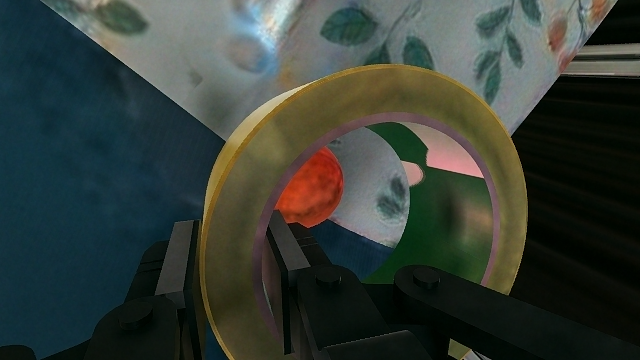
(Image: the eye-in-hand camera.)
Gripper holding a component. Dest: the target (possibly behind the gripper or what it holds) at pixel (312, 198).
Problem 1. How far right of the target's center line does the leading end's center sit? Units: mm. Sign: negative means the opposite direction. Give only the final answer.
3.4

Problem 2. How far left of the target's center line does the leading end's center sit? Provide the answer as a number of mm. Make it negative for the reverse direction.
-3.4

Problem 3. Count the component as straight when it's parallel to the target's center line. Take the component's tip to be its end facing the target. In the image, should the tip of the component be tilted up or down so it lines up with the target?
up

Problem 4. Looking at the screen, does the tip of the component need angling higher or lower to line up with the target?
Higher

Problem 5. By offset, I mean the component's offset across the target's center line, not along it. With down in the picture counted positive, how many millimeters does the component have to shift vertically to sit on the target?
2.0 mm
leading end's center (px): [333, 209]
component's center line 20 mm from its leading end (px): [353, 224]
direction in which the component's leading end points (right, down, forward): [-0.31, -0.17, 0.94]

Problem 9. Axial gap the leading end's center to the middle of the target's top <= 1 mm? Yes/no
no
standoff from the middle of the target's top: 19.2 mm
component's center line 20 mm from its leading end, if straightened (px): [353, 231]
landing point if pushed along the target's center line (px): [319, 193]
